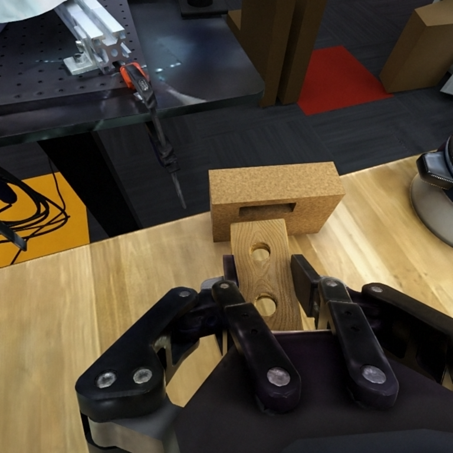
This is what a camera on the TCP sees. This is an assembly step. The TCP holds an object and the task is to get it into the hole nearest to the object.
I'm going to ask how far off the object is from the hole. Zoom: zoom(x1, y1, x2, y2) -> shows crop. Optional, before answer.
zoom(120, 150, 340, 370)
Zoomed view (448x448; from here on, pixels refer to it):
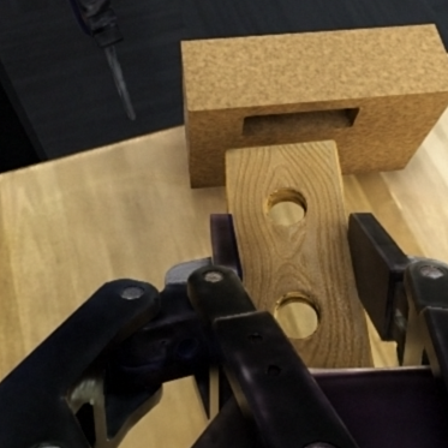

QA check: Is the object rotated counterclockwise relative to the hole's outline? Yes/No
Yes

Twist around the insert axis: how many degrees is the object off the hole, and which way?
9°, counterclockwise

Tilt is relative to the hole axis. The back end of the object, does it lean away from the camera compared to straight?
No

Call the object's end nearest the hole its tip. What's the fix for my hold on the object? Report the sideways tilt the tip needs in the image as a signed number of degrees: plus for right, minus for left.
-4°

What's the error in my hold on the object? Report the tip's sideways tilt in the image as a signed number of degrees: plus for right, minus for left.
4°

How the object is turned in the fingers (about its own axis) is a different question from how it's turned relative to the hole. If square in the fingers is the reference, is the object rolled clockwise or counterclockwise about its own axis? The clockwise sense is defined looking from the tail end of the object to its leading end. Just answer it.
Counterclockwise

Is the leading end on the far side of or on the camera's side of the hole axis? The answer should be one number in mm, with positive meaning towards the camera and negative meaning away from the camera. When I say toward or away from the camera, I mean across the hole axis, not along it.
8.0

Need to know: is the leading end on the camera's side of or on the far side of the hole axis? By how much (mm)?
8.0 mm to the camera's side

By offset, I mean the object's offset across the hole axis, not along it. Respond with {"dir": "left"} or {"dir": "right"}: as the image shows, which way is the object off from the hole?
{"dir": "left"}

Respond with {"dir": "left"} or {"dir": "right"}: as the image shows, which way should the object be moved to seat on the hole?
{"dir": "right"}
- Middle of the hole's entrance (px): (300, 122)
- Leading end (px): (279, 149)
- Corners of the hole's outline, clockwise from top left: (244, 116), (361, 107), (351, 127), (241, 136)
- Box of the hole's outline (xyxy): [241, 107, 361, 136]
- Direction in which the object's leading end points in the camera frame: [-0.02, -0.83, 0.56]
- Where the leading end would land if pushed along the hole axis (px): (273, 116)
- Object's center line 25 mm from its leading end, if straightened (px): (292, 211)
